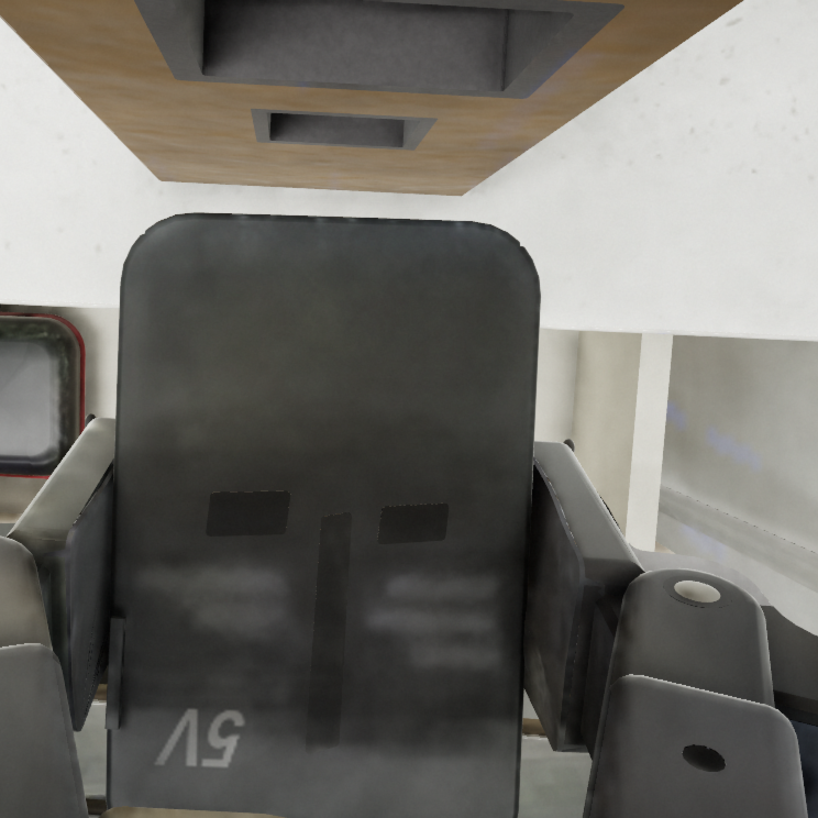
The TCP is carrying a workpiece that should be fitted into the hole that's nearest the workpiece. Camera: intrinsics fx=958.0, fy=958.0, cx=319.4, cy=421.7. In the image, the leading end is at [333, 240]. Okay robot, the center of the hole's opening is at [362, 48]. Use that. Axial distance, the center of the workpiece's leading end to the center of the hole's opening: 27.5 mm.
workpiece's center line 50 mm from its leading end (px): [318, 613]
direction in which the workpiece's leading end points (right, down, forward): [0.04, -1.00, -0.03]
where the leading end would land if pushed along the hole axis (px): [343, 25]

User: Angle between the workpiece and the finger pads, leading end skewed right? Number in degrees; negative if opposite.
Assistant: -1

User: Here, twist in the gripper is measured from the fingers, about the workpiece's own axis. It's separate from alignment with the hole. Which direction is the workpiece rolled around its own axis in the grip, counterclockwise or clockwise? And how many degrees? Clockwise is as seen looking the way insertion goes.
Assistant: 0°

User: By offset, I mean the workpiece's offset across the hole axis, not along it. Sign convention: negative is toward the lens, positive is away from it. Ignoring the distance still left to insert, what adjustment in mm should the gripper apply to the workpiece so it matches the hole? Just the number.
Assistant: 10

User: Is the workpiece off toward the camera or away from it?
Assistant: toward

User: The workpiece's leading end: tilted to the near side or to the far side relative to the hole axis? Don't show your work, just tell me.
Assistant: far side

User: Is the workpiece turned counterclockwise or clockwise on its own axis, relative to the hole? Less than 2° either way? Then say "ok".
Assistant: ok

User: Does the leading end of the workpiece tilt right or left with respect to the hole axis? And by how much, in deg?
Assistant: 0°

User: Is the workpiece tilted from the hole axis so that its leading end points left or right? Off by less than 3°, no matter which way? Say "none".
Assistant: none

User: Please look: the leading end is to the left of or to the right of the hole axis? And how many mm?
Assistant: left, 3 mm

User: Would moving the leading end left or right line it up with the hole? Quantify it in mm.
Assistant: right, 3 mm
